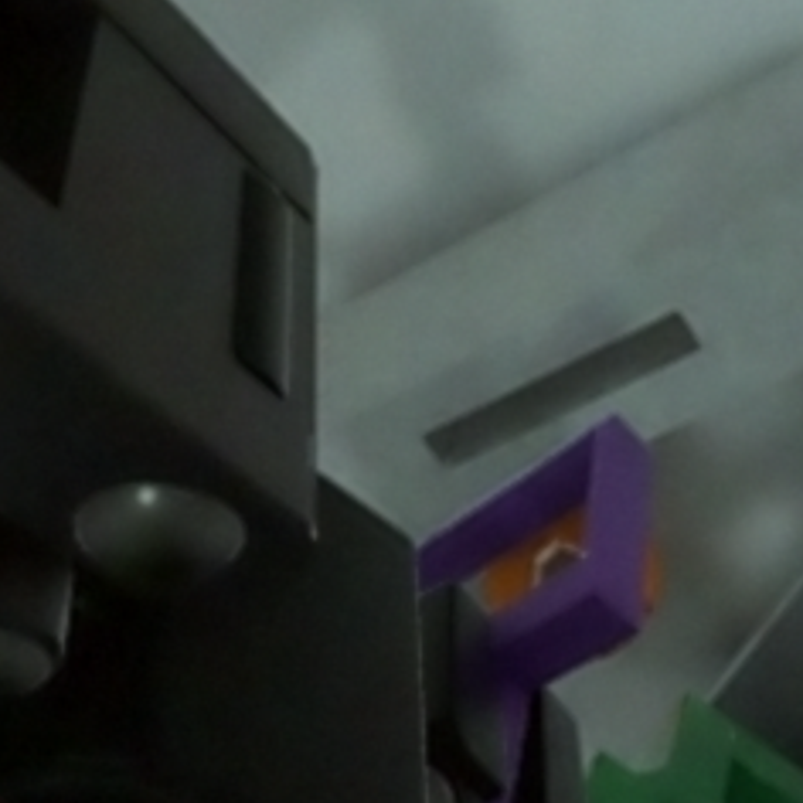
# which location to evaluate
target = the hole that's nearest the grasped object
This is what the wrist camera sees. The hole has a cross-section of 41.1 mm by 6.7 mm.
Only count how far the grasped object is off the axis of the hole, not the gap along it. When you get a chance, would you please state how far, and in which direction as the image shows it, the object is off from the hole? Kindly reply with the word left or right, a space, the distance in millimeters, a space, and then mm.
left 6.0 mm
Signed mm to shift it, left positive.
-6.0 mm
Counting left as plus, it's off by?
6.0 mm
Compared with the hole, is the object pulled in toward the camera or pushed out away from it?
Pulled in
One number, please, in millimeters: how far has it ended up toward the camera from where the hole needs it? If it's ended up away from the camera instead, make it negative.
+12.7 mm
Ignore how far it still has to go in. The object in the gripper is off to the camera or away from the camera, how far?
To the camera, 12.7 mm.
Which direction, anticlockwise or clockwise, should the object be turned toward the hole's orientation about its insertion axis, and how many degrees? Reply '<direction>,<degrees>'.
clockwise,11
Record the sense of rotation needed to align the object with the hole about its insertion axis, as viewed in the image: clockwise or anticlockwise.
clockwise
